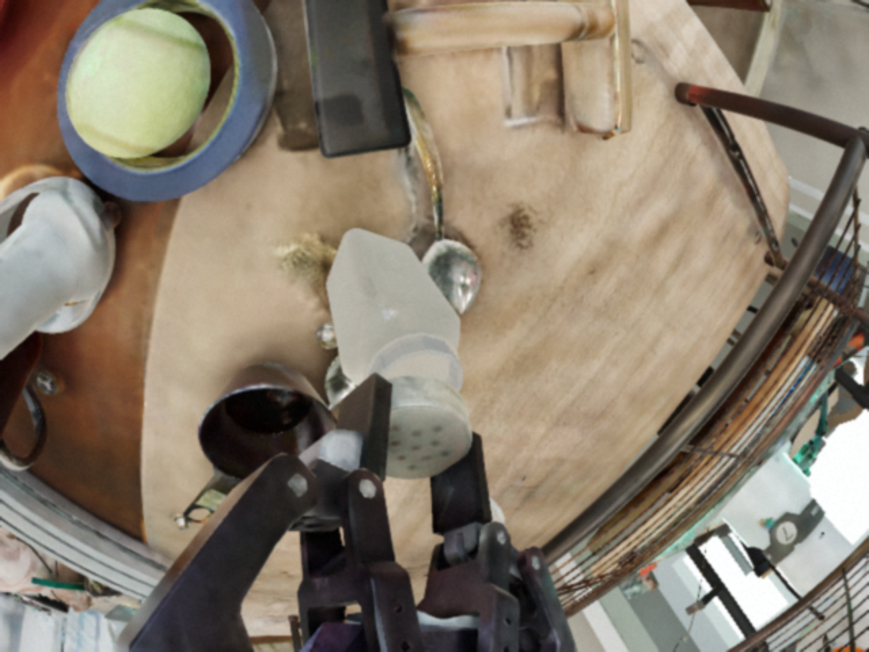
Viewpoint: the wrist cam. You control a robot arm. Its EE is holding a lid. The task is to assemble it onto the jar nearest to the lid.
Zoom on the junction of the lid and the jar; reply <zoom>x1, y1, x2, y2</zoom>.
<zoom>320, 330, 520, 530</zoom>
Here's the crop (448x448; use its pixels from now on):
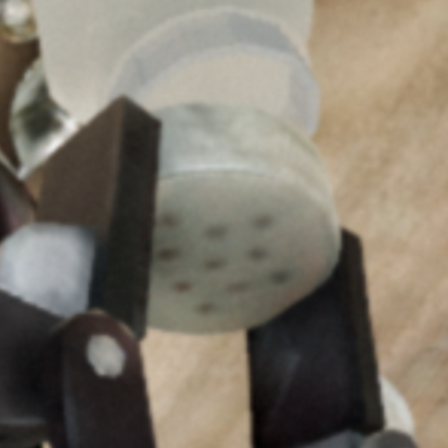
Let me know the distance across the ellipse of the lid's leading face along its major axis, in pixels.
247 px
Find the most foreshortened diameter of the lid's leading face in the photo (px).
168 px
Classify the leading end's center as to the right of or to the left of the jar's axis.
left
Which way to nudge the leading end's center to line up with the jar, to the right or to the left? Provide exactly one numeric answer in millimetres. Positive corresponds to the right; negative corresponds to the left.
6.5
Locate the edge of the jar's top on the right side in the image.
[320, 89]
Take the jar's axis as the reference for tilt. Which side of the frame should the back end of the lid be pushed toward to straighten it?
Right
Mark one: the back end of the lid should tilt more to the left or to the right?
right
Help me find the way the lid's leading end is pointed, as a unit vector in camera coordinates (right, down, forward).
[-0.10, -0.55, 0.83]
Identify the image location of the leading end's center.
[204, 190]
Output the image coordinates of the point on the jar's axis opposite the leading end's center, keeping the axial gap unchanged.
[231, 151]
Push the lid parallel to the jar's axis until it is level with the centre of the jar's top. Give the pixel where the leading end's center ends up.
[195, 168]
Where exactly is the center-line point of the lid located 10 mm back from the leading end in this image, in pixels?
[208, 235]
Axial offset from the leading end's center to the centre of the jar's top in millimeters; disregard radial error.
5.4 mm
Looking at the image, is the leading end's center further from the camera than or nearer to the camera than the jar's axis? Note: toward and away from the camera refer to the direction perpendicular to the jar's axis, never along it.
further
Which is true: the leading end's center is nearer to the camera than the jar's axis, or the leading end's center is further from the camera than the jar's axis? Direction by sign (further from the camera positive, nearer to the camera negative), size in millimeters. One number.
6.2
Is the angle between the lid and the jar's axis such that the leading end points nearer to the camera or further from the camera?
further
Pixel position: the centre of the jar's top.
[222, 130]
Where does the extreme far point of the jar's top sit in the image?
[247, 195]
